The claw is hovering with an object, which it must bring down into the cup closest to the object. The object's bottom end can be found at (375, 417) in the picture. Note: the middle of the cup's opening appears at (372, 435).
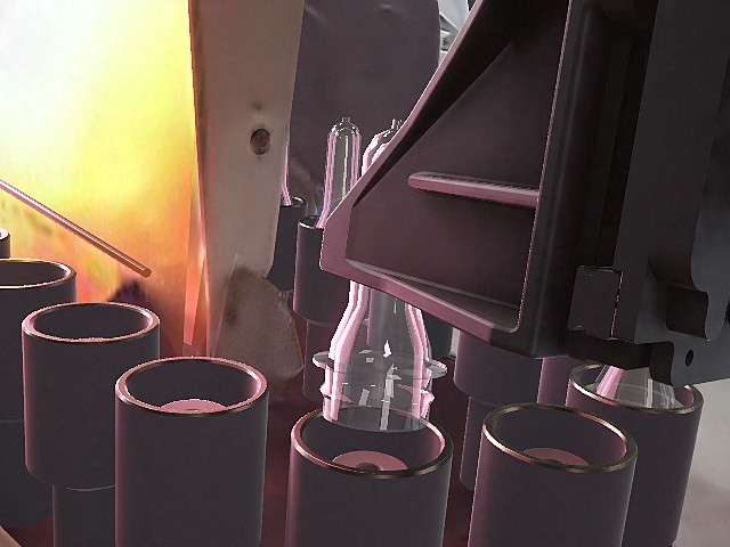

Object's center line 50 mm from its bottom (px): (392, 206)
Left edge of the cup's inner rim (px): (302, 428)
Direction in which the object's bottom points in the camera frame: [-0.08, 0.99, 0.07]
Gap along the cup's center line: 5.5 mm
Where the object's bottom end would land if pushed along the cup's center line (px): (373, 439)
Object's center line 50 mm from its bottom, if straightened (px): (393, 210)

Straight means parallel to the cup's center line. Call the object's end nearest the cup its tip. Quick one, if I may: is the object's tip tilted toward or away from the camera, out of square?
Toward

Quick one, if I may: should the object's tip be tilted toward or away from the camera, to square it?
Away

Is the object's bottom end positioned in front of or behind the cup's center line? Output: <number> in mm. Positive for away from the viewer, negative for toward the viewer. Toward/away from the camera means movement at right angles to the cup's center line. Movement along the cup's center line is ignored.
-2.0
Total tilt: 10 degrees
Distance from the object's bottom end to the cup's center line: 2.0 mm
